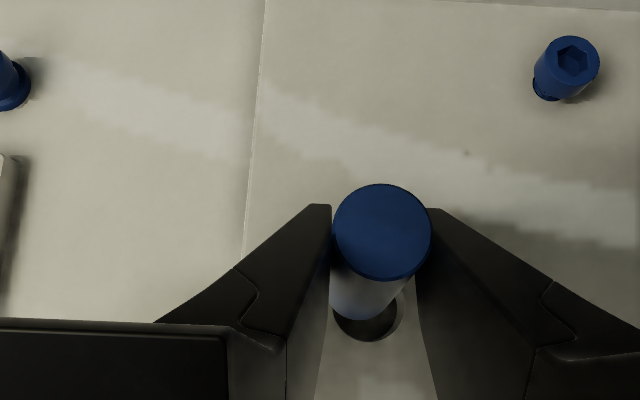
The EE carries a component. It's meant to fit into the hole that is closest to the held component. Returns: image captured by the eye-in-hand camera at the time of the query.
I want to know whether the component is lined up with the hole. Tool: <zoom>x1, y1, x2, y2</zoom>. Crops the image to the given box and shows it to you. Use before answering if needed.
<zoom>260, 180, 480, 400</zoom>
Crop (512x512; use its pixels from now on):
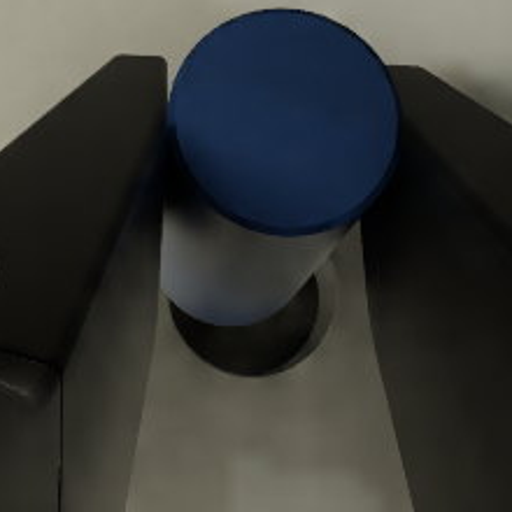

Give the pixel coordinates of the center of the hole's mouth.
[252, 289]

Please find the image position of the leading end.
[228, 246]

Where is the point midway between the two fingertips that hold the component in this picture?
[243, 122]

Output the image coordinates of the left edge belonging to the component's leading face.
[149, 246]

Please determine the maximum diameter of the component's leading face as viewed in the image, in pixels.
161

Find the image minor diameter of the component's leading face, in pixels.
156

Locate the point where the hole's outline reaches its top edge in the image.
[250, 205]

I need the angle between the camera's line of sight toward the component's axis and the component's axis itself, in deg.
11.1

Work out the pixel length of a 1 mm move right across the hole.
9.9

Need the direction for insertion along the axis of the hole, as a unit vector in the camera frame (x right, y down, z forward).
[0.00, 0.23, 0.97]

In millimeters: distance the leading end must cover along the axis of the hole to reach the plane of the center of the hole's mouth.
Unclear from nearly end-on: probably 0 to 10 mm. A side view would help.

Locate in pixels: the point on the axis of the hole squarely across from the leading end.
[253, 289]

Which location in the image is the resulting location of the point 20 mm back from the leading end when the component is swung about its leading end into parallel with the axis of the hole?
[242, 225]

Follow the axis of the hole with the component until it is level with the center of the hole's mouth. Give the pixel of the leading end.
[228, 247]

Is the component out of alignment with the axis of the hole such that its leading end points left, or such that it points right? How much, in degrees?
1.2° left

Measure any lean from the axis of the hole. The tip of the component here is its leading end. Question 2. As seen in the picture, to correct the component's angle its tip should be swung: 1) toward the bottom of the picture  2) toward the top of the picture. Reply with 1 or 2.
2

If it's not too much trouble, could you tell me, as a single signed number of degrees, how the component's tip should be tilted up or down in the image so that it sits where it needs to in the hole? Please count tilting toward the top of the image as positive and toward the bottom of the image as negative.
+4.9°

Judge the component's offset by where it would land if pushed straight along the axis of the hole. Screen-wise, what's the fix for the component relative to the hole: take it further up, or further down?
Take it further down on the screen.

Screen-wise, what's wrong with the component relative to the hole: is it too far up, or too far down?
It's too far up on the screen.

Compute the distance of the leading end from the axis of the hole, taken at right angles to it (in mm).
4.9
